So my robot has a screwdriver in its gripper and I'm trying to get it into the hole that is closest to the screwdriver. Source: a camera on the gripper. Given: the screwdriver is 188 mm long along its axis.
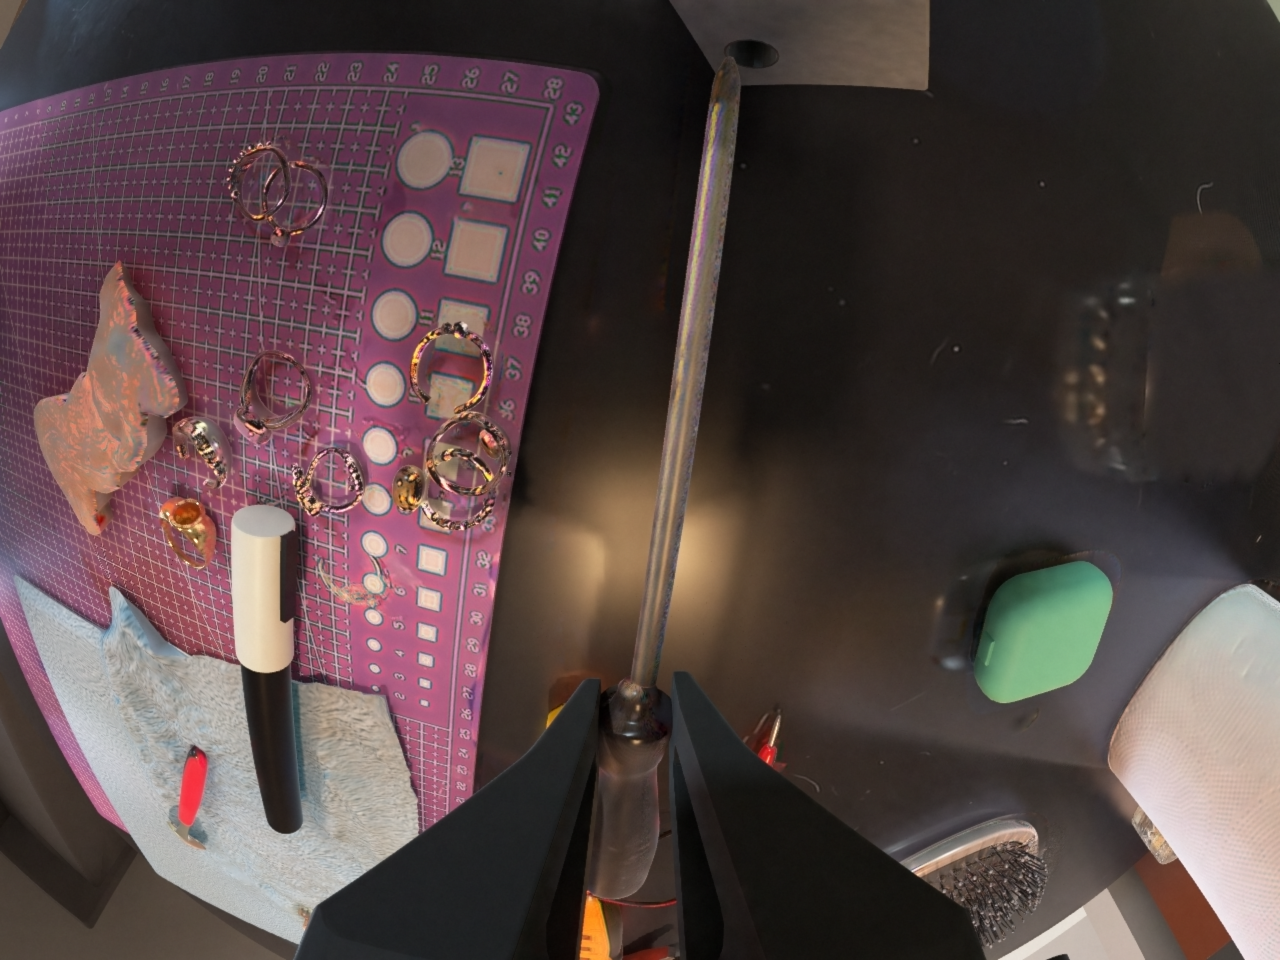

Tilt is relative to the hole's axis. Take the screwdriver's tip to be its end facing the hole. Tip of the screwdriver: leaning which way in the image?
Right

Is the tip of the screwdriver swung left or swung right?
It's swung right.

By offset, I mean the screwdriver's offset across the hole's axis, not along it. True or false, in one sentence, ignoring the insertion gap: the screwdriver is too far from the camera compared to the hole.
False, it is not too far from the camera.

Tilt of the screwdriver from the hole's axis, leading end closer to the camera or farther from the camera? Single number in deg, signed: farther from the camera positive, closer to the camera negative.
-13

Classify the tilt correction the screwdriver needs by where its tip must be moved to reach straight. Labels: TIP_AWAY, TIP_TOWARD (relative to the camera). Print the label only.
TIP_AWAY

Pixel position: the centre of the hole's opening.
(751, 54)

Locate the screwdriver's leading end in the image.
(730, 56)

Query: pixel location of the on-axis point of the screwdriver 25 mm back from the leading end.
(706, 225)

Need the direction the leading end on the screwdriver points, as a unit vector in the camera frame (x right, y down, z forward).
[0.13, -0.92, -0.38]

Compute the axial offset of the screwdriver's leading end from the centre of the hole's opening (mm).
4.8

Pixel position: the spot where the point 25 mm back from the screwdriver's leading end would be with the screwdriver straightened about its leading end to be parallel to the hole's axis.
(713, 217)

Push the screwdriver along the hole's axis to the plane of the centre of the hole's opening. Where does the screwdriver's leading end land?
(732, 31)

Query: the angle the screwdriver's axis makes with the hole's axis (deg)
13
